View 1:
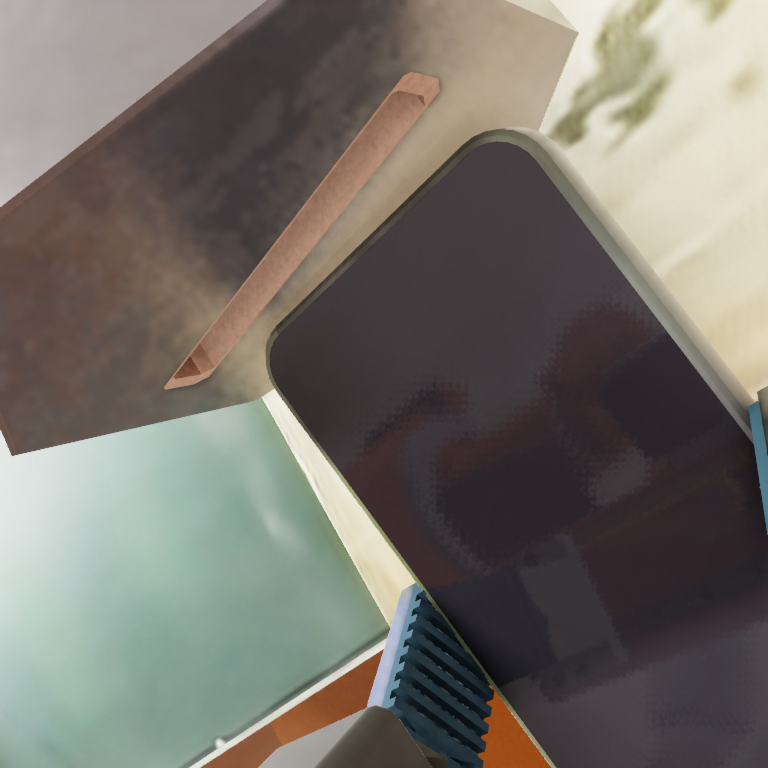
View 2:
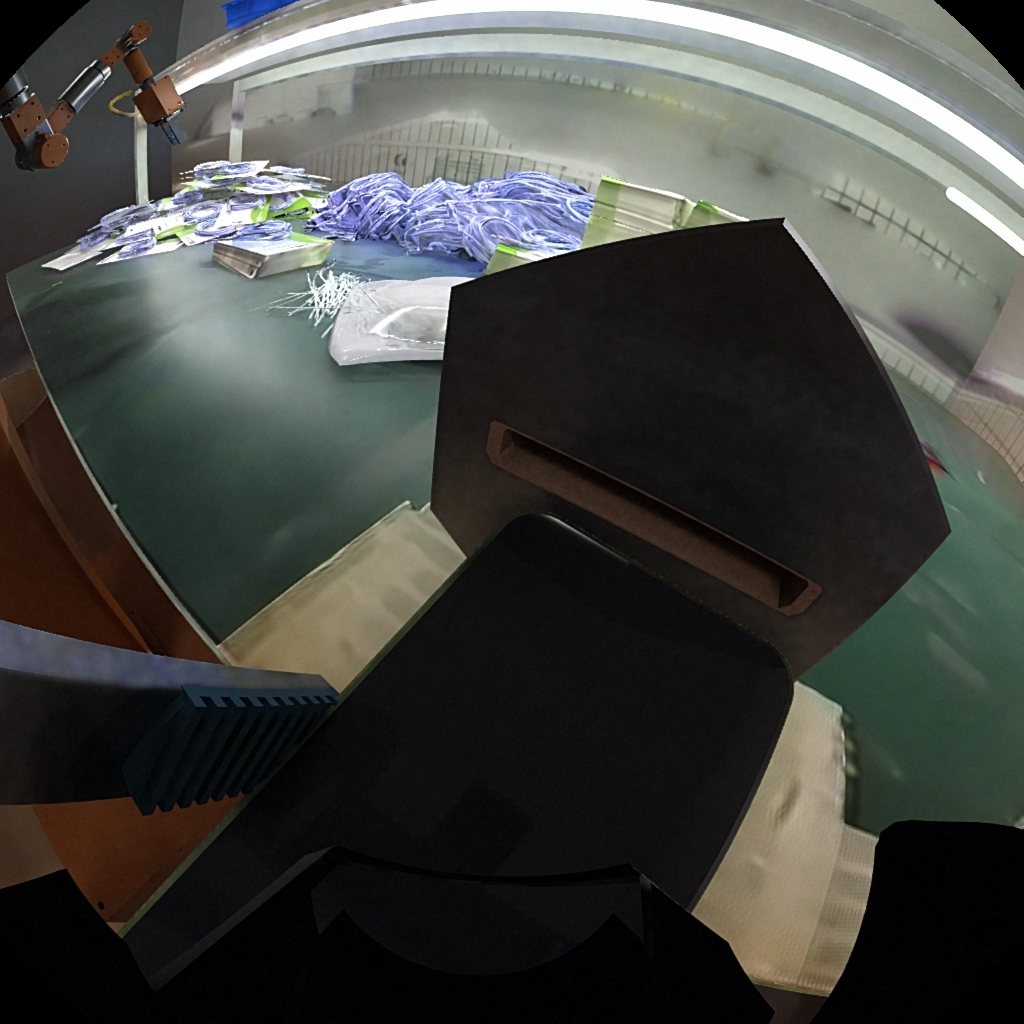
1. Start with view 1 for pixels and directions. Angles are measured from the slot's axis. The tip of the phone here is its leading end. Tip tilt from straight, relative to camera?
12° toward the camera.
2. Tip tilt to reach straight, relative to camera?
12° away from the camera.
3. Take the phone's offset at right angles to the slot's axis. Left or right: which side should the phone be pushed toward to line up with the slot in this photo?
left
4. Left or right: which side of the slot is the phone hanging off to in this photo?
right
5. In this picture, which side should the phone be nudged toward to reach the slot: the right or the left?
It should be nudged toward the left.
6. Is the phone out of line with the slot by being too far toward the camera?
No
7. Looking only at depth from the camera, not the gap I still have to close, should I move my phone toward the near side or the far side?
Toward the near side.
